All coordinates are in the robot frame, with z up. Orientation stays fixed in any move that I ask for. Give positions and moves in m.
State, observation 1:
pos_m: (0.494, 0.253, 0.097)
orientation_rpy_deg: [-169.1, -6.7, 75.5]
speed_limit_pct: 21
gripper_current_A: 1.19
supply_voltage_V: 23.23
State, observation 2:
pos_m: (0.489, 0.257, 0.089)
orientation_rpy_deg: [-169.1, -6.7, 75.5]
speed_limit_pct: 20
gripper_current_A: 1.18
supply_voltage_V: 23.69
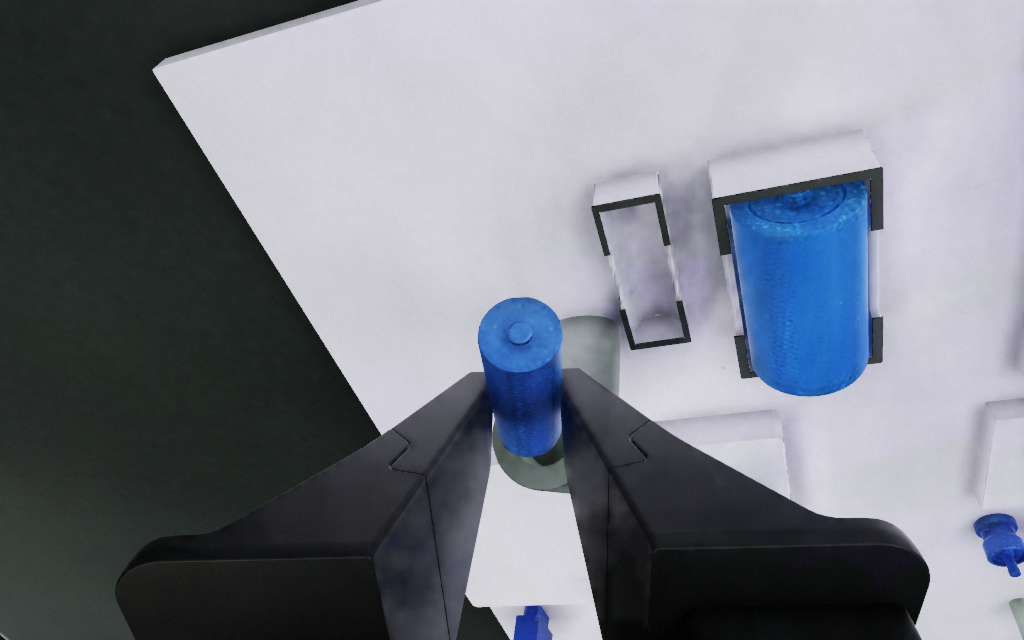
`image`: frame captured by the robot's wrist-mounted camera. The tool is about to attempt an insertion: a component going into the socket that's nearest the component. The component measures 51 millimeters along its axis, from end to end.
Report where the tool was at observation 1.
(0.494, 0.253, 0.097)

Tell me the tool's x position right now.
0.489 m
